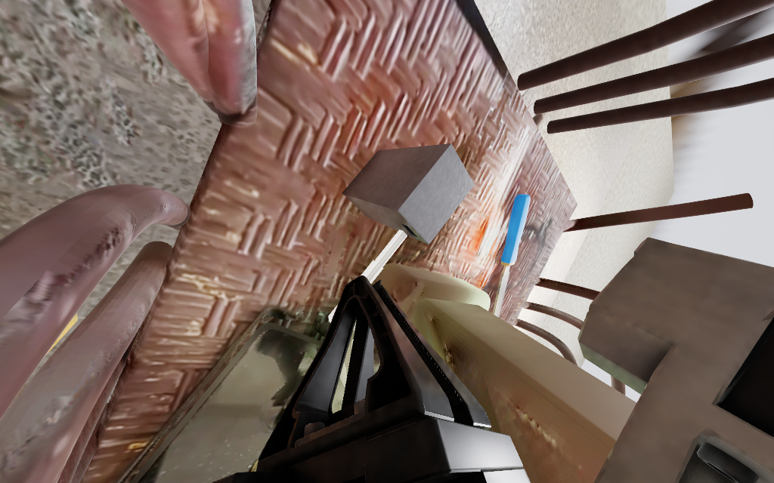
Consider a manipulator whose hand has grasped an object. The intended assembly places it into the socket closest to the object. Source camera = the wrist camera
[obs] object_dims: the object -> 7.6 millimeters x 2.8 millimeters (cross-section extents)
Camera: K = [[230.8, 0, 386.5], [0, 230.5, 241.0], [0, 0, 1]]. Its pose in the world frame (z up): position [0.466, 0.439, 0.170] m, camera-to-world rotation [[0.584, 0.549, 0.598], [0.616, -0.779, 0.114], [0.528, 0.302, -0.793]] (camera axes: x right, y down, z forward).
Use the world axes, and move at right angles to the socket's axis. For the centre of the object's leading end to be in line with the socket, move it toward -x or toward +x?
-x

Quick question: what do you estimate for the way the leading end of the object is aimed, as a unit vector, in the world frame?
[-0.01, 1.00, 0.02]

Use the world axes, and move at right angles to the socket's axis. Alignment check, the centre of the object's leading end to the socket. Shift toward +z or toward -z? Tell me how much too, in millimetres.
+z, 6 mm

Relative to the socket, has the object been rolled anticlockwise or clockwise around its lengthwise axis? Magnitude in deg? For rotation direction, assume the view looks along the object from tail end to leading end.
Can't tell exactly from this view: probably between 23° clockwise and 14° anticlockwise. I'd look again from closer, or from another side.

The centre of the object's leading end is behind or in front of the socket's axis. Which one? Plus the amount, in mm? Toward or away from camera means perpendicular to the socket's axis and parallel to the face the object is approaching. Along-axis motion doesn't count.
Unclear from this view: probably between 1 mm behind and 13 mm behind. A closer look or another angle would help.

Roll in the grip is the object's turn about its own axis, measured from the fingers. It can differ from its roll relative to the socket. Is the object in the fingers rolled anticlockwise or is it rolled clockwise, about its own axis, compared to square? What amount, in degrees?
Hard to tell from this view: somewhere between 27° clockwise and 10° anticlockwise. I'd look again from closer, or from another side.

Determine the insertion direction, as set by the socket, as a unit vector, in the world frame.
[0.00, 1.00, 0.00]

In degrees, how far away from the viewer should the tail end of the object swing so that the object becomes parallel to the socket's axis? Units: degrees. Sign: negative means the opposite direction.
-1
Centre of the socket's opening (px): (409, 230)
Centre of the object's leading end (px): (403, 232)
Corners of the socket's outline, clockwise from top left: (401, 223), (407, 226), (418, 237), (411, 234)
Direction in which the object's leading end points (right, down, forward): [0.62, -0.78, 0.10]
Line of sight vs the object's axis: 80°
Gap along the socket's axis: 2 mm
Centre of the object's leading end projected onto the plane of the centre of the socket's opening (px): (405, 230)
